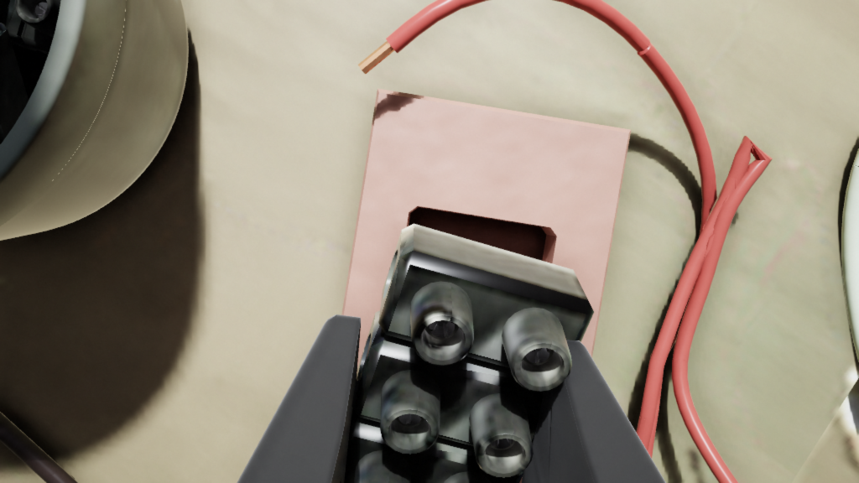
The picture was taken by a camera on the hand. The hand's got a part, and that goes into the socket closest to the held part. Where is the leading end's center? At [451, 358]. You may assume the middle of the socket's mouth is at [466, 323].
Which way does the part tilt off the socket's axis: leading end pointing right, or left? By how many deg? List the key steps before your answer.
Leading end at [451, 358]
10 mm back along its center line: [454, 406]
If it were straight, that would be at [453, 377]
The difference has a component of 1.0 px right
At about 9.33 px/mm, that's 1.0 / 9.33 = 0.1 mm
Its rear end leans asin(0.1 / 10) = 1° that way, so its leading end points left
Answer: 1 deg left
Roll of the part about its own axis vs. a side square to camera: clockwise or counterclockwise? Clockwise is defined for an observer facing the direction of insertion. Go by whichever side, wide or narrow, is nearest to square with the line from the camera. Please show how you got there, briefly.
Across its leading end, its midline runs from [367, 336] to [533, 380]
Square to the camera, that would run from [364, 365] to [538, 352]
So it's rolled about 22° clockwise
Answer: Clockwise
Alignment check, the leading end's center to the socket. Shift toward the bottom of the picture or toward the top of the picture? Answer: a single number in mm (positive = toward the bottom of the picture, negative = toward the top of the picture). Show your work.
Leading end at [451, 358], socket at [466, 323]
Gap along the axis ≈ 24.7 mm
Pushed straight in, it lands at [446, 327]
Its miss has a component of 4.6 px toward the bottom of the picture
Scale that way ≈ 6.43 px/mm
Offset = 4.6 / 6.43 = 0.7 mm
Answer: -0.7
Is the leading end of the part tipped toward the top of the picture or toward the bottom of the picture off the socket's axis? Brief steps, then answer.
Leading end at [451, 358]
10 mm back along its center line: [454, 406]
If it were straight, that would be at [453, 377]
The difference has a component of 30.4 px toward the bottom of the picture
At about 9.25 px/mm, that's 30.4 / 9.25 = 3.3 mm
Its rear end leans asin(3.3 / 10) = 19° that way, so its leading end points toward the top of the picture
Answer: Up
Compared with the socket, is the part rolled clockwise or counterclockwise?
Clockwise
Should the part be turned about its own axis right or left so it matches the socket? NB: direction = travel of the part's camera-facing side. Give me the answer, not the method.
Left
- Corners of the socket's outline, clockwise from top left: [410, 204], [558, 228], [522, 440], [375, 416]
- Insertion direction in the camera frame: [0.00, -0.03, 1.00]
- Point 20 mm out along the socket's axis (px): [474, 346]
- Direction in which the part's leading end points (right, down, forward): [-0.01, -0.36, 0.93]
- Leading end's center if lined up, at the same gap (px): [477, 353]
